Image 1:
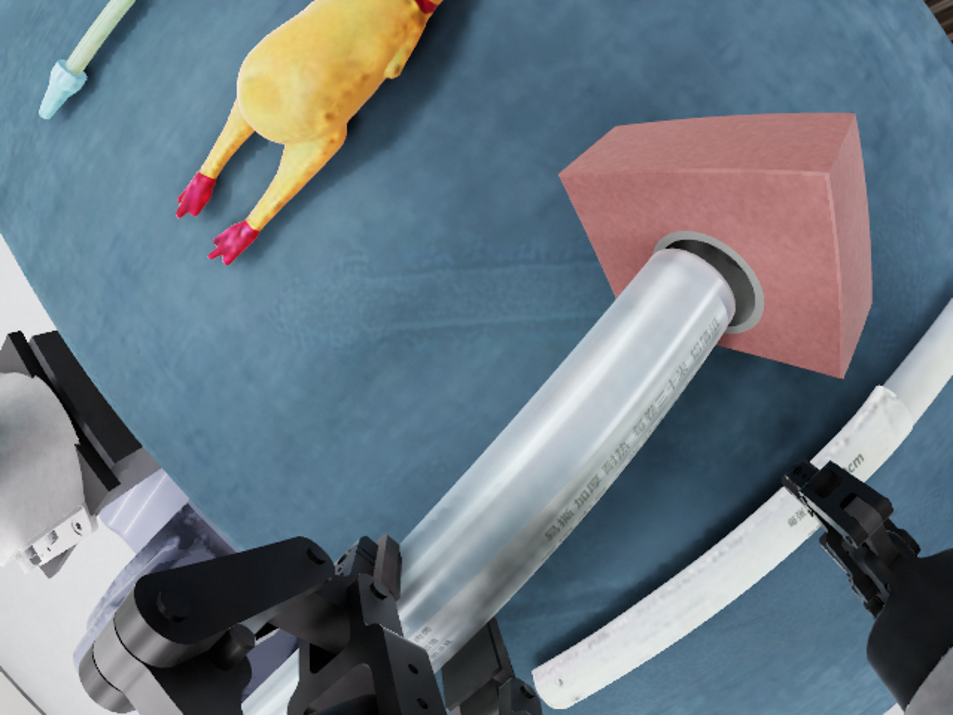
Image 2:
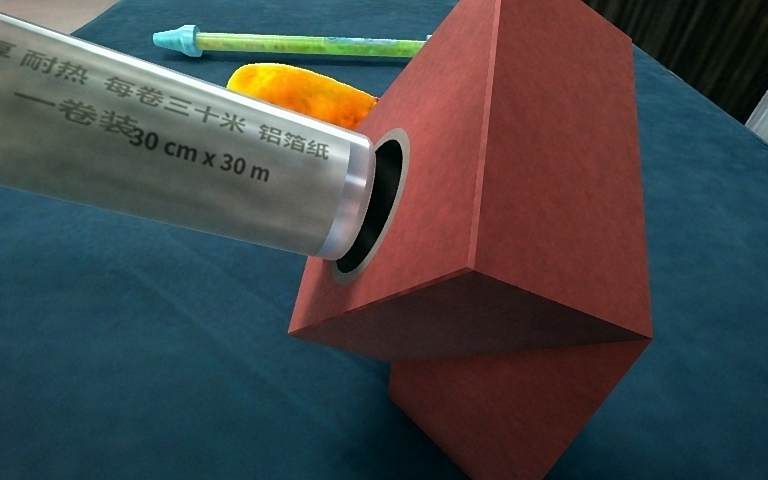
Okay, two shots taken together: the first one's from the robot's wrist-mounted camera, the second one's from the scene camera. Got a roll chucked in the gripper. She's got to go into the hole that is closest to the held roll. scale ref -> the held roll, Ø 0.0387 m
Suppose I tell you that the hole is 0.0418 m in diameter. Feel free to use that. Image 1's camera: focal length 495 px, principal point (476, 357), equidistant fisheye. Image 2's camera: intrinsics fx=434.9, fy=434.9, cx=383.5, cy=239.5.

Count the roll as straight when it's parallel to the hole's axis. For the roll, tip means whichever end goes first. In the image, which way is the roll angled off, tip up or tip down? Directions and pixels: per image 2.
Tip up

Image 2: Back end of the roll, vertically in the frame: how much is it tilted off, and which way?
6°, down

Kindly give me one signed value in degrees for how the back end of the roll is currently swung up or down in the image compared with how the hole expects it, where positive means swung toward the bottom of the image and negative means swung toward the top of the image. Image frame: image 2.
+6°

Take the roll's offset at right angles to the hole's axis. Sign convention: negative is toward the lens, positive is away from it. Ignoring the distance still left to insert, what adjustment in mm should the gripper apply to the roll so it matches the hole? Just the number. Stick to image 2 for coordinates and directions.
-3.9
